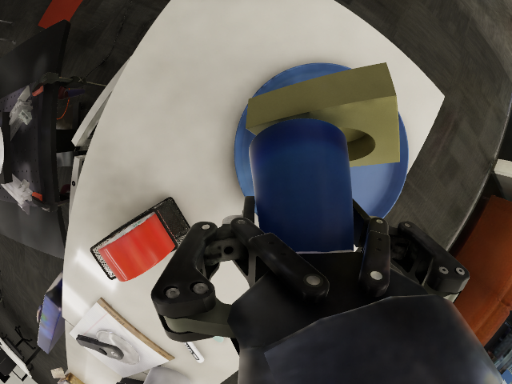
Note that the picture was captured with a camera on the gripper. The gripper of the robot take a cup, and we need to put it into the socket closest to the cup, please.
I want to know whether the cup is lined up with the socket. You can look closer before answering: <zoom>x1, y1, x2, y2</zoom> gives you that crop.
<zoom>190, 30, 480, 320</zoom>
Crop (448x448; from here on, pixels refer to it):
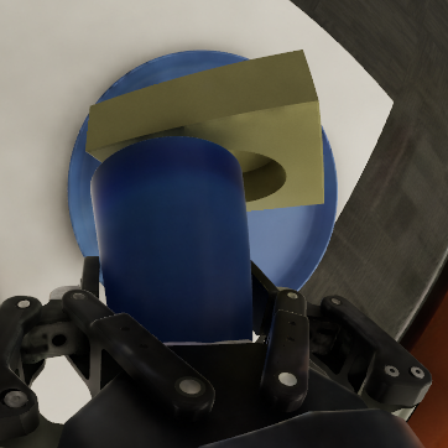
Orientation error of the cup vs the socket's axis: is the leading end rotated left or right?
Left
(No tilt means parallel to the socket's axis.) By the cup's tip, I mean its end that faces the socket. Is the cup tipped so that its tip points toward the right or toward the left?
Its tip points toward the left.
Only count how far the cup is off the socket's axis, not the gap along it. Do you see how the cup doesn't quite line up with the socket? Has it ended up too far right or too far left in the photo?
It's ended up too far left.
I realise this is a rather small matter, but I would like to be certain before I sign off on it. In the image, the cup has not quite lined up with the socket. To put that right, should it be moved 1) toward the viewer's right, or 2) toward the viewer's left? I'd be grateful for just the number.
1
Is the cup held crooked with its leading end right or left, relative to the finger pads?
Left
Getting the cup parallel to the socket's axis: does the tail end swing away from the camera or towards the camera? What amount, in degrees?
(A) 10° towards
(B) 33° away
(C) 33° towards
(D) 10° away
D
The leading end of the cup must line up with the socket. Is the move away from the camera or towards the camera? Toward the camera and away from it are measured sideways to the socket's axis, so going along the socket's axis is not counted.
Away
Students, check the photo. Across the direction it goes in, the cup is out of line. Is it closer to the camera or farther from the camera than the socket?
Closer
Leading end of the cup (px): [167, 186]
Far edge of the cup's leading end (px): [174, 221]
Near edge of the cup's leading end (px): [156, 136]
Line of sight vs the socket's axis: 66°
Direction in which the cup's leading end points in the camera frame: [-0.02, -0.92, 0.40]
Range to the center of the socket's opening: 20.8 cm
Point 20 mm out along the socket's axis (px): [223, 214]
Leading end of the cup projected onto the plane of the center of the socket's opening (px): [167, 158]
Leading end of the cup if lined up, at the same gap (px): [223, 207]
